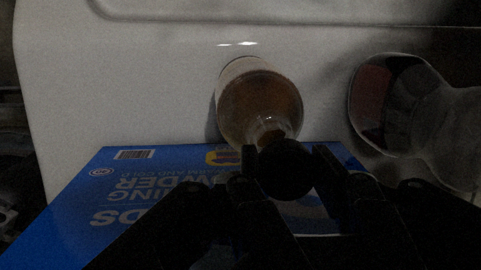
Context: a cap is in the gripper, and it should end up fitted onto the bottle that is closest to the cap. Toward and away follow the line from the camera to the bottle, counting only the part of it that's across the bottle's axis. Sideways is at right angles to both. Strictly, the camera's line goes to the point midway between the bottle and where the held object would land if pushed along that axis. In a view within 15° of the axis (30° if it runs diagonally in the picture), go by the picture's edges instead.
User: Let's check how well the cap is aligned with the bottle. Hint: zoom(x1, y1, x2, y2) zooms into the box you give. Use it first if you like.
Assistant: zoom(230, 100, 330, 200)
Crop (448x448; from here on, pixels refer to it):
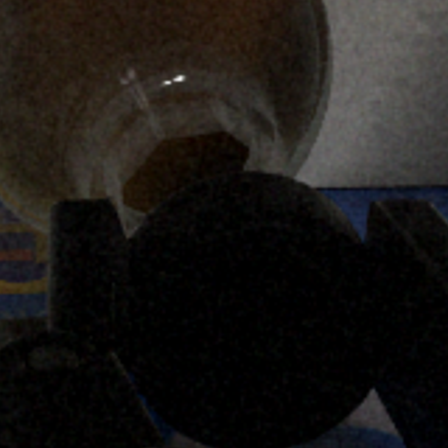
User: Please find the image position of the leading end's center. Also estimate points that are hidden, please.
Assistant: [240, 291]
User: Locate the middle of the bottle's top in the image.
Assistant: [201, 208]
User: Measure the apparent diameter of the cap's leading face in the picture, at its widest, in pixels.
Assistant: 257 px
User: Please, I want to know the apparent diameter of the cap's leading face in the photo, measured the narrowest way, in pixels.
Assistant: 231 px
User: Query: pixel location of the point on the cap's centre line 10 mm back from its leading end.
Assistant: [256, 327]
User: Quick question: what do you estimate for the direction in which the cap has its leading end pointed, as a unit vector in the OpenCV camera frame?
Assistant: [-0.05, -0.32, 0.95]
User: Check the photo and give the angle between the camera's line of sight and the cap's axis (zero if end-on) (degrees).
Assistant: 26 deg
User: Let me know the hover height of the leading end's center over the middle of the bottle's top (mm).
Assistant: 21.4 mm
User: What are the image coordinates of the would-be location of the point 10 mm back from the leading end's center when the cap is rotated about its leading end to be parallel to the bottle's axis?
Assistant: [257, 329]
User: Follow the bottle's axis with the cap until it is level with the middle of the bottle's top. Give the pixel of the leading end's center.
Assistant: [209, 221]
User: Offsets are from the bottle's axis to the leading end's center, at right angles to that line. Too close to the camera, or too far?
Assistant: Too far.
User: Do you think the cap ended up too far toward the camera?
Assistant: No
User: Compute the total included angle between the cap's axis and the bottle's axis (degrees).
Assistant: 2 deg
